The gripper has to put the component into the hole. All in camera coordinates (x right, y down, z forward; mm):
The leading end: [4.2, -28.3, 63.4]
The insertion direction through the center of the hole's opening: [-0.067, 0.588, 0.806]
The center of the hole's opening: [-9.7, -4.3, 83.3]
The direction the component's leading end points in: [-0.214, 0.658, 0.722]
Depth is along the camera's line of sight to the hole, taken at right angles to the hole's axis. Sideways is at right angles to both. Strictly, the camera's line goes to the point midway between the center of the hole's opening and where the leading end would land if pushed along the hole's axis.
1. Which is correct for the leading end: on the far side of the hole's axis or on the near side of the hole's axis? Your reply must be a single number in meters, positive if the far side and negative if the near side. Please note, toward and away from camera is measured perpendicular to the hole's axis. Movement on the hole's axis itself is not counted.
0.0078
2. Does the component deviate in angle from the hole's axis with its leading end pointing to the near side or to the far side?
near side
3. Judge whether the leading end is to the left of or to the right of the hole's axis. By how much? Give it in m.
right, 0.0117 m
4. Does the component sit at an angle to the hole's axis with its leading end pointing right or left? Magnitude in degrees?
left, 8°
